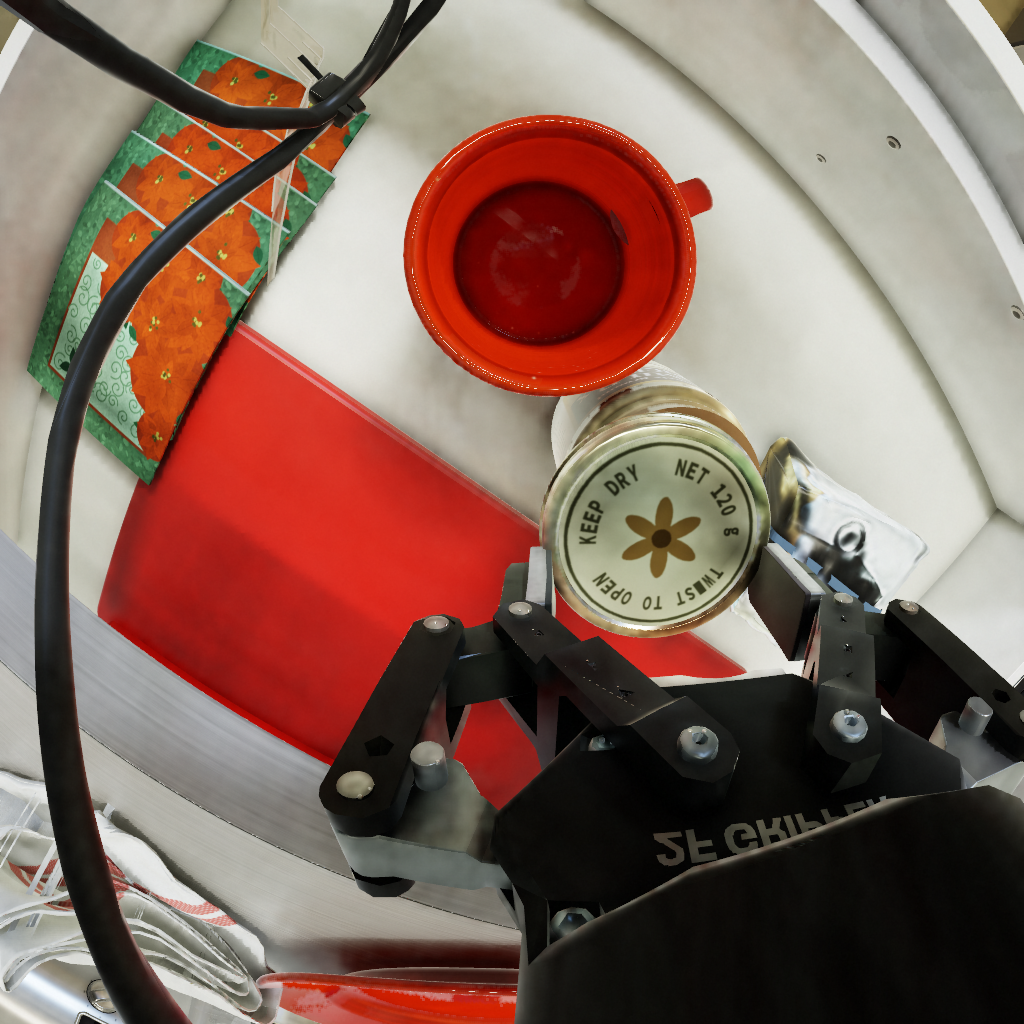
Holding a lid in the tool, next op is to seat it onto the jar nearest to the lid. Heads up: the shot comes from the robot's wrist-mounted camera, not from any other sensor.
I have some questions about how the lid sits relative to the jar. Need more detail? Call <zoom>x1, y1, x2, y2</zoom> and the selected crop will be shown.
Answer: <zoom>460, 320, 840, 700</zoom>
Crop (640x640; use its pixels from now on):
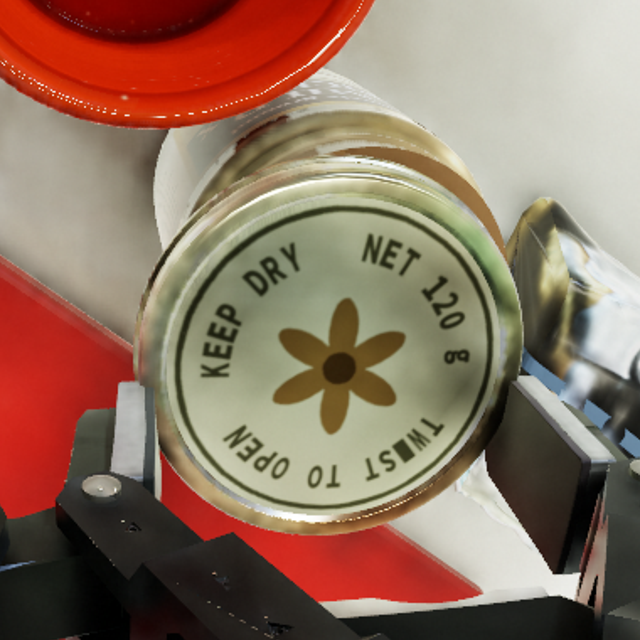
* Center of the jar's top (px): (361, 305)
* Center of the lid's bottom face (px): (330, 351)
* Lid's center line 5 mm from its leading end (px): (335, 361)
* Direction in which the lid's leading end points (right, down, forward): [0.06, -0.35, 0.94]
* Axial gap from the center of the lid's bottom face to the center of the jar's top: 17 mm
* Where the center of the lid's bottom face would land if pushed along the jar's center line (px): (310, 313)
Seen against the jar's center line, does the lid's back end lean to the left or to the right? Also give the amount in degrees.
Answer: 3° left
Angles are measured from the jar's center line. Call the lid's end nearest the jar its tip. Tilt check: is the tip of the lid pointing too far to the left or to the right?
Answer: right
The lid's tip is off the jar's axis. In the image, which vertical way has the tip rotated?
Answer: Down
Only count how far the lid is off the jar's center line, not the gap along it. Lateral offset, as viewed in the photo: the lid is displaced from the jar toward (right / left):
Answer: Left
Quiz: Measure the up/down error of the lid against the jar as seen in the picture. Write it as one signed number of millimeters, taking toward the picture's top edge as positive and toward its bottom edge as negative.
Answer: -2 mm
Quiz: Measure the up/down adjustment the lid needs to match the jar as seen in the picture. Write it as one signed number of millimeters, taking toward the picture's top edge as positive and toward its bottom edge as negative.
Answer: +2 mm
